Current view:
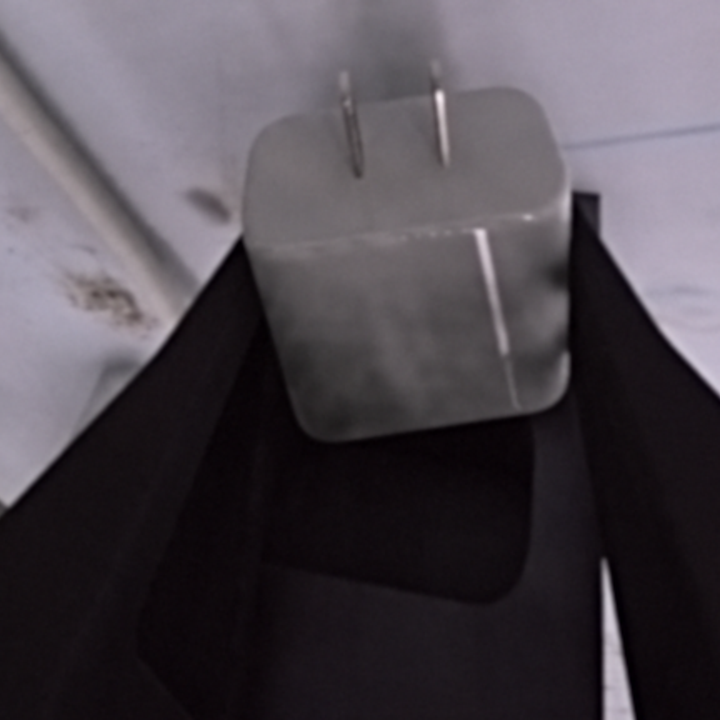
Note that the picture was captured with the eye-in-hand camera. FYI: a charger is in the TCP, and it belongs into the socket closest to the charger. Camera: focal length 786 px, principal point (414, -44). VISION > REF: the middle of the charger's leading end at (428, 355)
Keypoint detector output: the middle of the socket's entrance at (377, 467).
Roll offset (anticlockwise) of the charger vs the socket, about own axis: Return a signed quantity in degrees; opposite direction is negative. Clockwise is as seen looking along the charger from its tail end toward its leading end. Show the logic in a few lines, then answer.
Across its leading end, its midline runs from (299, 374) to (555, 336)
Matched to the socket, that would run from (305, 340) to (559, 371)
So it's rolled about 17° anticlockwise
=> 17
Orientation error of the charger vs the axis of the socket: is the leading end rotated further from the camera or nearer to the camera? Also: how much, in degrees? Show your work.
If it were straight, the charger would be seen about 29° from end-on
It's seen about 33° from end-on
Its tail end leans 33 - 29 = 4° further from the camera, so its leading end points nearer to the camera
=> Nearer, 4°
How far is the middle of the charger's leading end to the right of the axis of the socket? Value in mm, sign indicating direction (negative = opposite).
11.7
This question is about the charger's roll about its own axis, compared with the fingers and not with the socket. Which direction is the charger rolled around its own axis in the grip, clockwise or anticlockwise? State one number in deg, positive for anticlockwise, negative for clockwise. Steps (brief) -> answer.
Across its leading end, its midline runs from (299, 374) to (555, 336)
Square in the fingers, that would run from (300, 361) to (558, 348)
So it's rolled about 6° anticlockwise
=> 6
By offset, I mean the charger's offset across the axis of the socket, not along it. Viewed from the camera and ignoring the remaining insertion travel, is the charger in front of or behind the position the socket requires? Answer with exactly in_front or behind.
behind
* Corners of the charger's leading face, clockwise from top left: (301, 308), (538, 273), (576, 410), (296, 453)
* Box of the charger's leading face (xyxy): [296, 273, 576, 453]
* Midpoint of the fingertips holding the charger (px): (416, 227)
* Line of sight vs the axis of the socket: 24°
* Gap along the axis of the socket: 2.9 mm
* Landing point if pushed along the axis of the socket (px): (429, 364)
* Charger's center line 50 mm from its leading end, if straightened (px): (405, 168)
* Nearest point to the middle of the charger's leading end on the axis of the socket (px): (375, 458)
